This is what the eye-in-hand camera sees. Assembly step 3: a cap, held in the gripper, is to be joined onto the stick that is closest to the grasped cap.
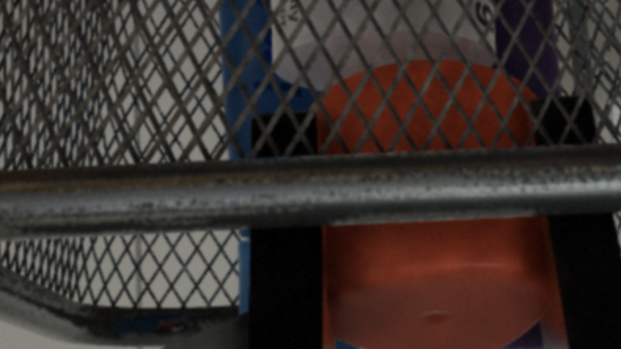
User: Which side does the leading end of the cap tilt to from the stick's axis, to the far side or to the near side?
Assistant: far side

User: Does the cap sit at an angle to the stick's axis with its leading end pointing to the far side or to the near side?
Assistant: far side
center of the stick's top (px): [385, 65]
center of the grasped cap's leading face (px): [423, 124]
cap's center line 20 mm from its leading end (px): [434, 280]
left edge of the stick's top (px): [272, 71]
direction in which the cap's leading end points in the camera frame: [-0.08, -0.87, 0.49]
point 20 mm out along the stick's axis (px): [392, 233]
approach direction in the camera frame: [-0.06, -0.97, 0.22]
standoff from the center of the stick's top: 7.4 mm
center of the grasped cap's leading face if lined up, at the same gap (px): [388, 126]
